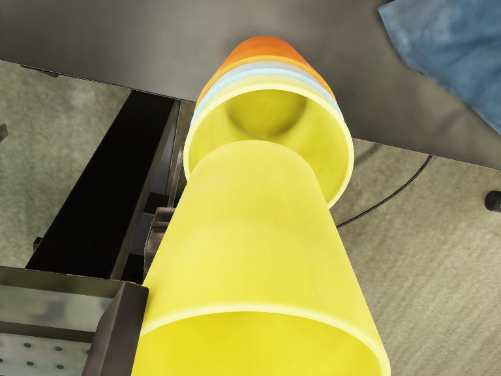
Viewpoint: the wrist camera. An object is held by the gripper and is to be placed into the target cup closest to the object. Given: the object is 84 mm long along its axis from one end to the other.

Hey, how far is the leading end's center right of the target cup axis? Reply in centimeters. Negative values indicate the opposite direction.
-0.72

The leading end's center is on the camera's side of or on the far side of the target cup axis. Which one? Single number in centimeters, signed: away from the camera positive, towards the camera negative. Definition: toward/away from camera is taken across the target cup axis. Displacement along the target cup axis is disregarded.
0.27

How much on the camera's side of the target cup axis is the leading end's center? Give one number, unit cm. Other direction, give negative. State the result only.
-0.27

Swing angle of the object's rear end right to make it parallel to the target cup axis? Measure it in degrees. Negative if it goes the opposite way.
1

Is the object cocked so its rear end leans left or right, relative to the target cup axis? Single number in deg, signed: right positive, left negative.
-1

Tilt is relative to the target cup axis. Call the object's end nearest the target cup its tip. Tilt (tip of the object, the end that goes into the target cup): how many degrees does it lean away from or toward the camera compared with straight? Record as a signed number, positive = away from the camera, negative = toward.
-7°

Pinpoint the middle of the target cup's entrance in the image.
(268, 166)

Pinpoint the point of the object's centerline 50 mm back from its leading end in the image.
(251, 286)

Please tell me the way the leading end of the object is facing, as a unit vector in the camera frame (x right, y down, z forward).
[0.01, -0.65, 0.76]

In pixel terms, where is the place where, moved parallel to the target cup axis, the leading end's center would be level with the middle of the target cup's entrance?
(252, 171)

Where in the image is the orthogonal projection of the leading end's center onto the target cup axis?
(269, 185)

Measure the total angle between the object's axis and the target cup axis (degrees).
7 deg
